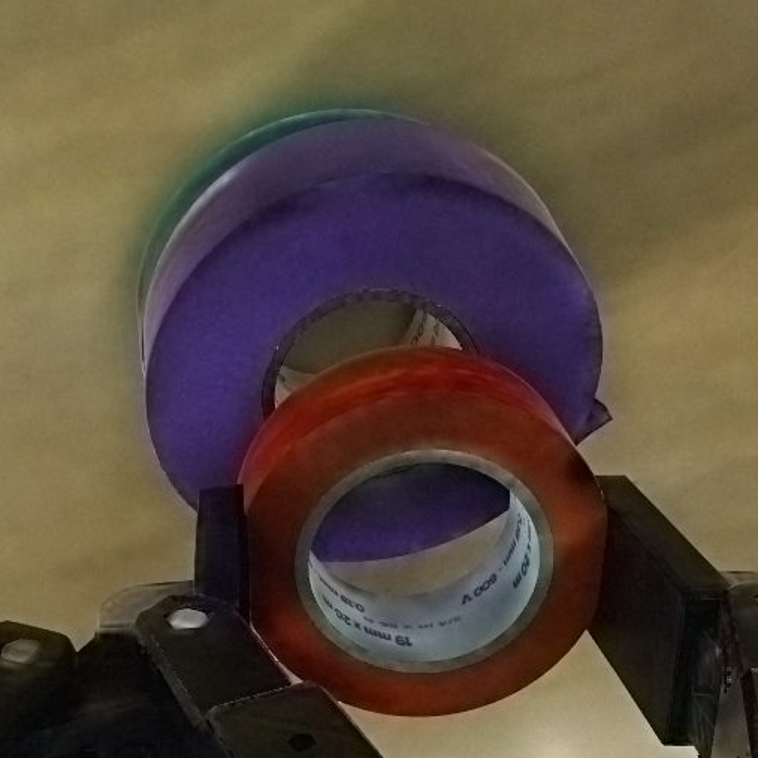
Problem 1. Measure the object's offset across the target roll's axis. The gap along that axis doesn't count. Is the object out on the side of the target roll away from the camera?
Yes
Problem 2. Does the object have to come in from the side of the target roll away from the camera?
Yes
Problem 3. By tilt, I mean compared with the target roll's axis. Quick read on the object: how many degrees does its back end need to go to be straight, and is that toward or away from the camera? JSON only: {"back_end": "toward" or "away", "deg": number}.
{"back_end": "away", "deg": 13}
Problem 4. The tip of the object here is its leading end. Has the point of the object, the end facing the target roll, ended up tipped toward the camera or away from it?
Away from it
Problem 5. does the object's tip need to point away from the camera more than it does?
no
